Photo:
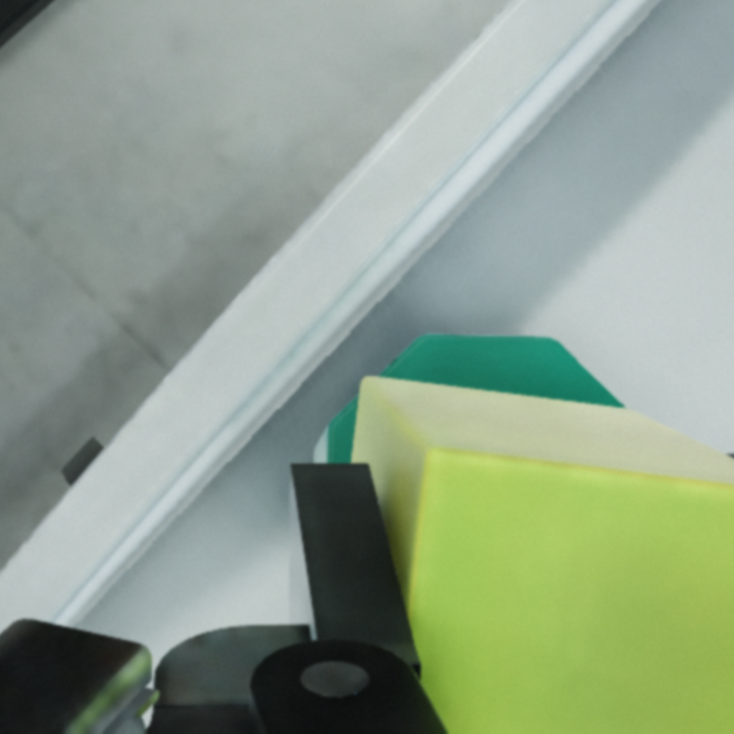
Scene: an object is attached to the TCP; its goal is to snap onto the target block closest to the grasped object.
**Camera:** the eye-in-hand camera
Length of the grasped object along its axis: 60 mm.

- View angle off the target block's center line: 8°
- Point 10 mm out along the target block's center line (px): [502, 492]

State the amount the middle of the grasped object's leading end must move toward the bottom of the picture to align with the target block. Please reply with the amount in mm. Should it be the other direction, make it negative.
-3.9

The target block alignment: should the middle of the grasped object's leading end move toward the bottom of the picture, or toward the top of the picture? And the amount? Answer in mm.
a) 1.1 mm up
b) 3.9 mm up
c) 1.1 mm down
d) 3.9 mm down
b
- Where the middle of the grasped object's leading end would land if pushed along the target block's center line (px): [464, 531]

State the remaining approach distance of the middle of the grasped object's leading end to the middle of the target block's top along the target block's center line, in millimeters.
Hard to tell from nearly end-on: probably 9 to 32 mm. A side view would help.
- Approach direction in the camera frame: [0.02, 0.25, 0.97]

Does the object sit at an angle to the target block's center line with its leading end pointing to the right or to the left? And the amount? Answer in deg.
Left, 1°

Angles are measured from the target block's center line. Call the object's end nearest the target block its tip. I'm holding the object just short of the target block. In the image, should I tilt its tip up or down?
Down

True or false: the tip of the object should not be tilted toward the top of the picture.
True
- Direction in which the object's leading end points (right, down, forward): [0.00, 0.06, 1.00]
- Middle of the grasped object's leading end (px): [482, 527]
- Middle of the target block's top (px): [490, 496]
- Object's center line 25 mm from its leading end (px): [523, 573]
